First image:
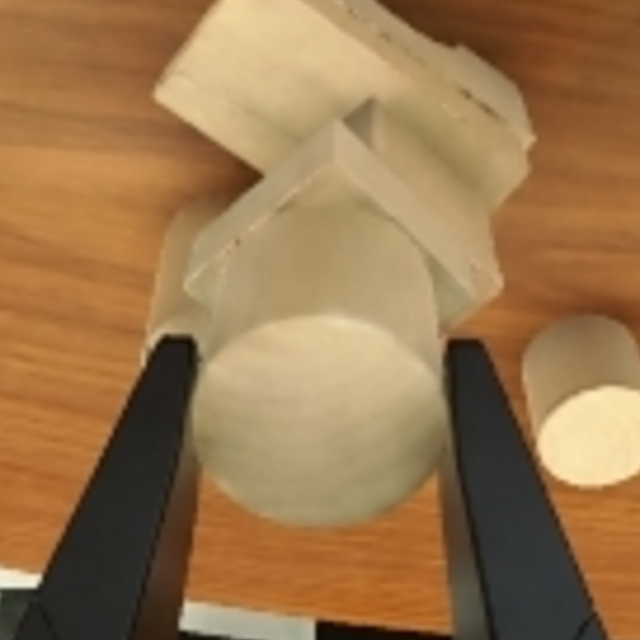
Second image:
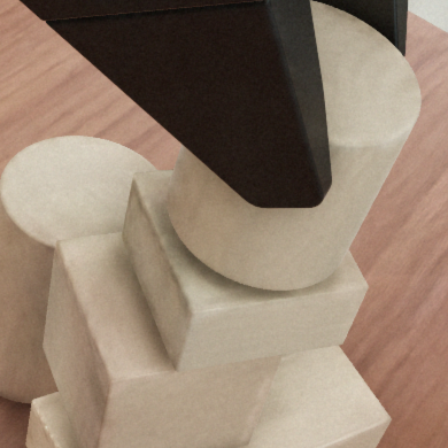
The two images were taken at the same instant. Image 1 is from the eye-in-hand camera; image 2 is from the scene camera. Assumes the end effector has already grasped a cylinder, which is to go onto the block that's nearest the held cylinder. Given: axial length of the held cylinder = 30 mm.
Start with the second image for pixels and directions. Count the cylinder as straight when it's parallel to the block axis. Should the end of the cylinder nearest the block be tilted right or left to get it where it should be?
right

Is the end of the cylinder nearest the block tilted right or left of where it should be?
left
